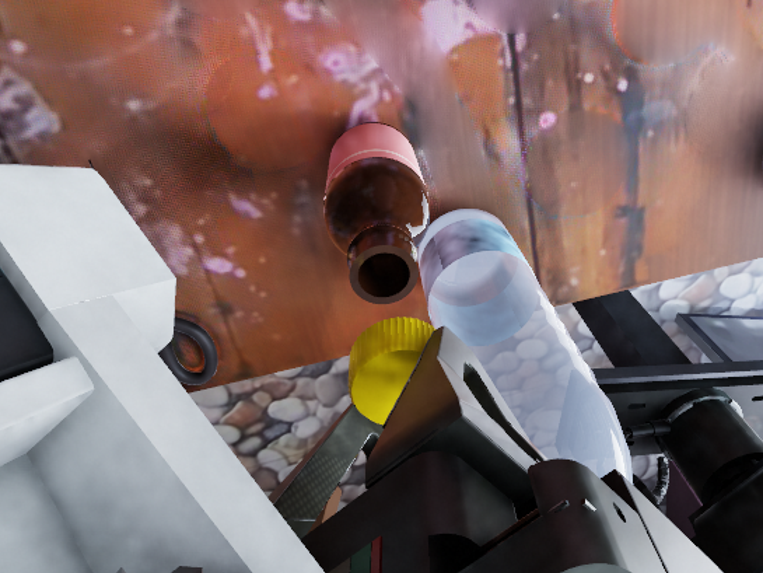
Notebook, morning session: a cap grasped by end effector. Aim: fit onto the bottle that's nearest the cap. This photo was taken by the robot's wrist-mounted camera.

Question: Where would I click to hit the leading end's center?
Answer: (399, 357)
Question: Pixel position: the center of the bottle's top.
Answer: (384, 275)
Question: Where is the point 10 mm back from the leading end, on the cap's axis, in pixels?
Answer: (401, 379)
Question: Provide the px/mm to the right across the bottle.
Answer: 2.7
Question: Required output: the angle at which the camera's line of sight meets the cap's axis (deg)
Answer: 40.2
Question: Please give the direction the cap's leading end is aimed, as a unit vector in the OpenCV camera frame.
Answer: [-0.13, -0.40, 0.91]
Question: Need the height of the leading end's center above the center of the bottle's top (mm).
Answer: 33.5
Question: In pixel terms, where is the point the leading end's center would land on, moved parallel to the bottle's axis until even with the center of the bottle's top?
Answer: (392, 298)
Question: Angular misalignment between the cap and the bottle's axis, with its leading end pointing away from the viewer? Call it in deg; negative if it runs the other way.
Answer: 0.2
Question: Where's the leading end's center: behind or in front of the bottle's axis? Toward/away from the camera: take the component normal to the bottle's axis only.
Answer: behind
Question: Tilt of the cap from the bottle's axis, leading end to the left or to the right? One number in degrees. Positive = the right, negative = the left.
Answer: 1.6
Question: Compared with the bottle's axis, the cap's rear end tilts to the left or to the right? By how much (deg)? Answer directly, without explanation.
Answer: 1.6° left
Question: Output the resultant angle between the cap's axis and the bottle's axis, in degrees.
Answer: 1.6
